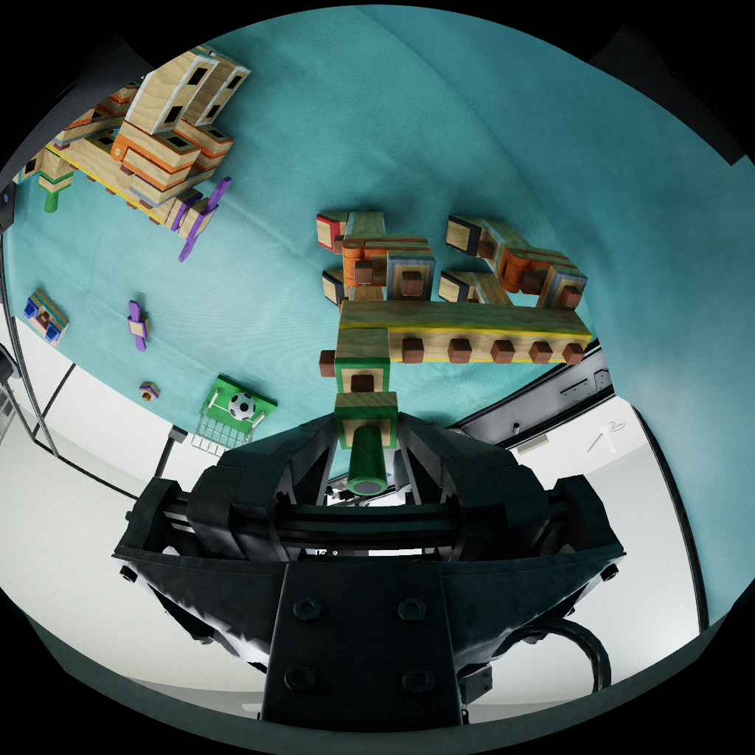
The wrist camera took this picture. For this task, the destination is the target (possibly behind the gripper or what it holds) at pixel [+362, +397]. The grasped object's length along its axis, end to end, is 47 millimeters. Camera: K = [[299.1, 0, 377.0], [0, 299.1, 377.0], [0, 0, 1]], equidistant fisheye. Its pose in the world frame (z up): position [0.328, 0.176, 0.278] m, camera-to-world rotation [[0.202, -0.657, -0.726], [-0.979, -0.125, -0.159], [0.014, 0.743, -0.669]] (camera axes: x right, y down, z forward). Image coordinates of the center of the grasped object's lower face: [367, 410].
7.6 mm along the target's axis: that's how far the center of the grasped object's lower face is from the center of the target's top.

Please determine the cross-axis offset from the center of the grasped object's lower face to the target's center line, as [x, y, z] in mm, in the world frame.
[1.5, 3.3, 0.0]

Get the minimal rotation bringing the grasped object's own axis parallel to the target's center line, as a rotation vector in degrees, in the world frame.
[1, -5, 0]

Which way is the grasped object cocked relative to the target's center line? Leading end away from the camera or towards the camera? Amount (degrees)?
away, 5°

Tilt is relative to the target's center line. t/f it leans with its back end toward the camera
true

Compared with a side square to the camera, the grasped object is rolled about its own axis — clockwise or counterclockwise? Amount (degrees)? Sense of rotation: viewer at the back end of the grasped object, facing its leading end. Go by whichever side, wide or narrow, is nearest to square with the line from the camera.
counterclockwise, 3°

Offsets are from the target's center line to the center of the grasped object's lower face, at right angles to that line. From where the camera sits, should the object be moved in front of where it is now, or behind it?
in front

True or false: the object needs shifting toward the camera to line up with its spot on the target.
True

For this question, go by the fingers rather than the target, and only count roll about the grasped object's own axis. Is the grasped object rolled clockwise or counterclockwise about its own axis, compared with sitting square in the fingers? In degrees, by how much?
counterclockwise, 2°

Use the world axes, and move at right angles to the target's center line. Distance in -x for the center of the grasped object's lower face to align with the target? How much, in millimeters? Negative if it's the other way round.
-2

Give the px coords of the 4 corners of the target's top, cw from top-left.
[350, 390], [373, 390], [373, 404], [351, 404]

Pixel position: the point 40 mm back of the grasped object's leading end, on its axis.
[367, 474]

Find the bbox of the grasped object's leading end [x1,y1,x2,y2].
[335, 389, 396, 428]

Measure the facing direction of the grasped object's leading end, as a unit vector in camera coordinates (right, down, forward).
[-0.02, -0.68, 0.73]

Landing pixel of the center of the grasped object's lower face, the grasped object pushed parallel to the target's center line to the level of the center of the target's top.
[367, 399]
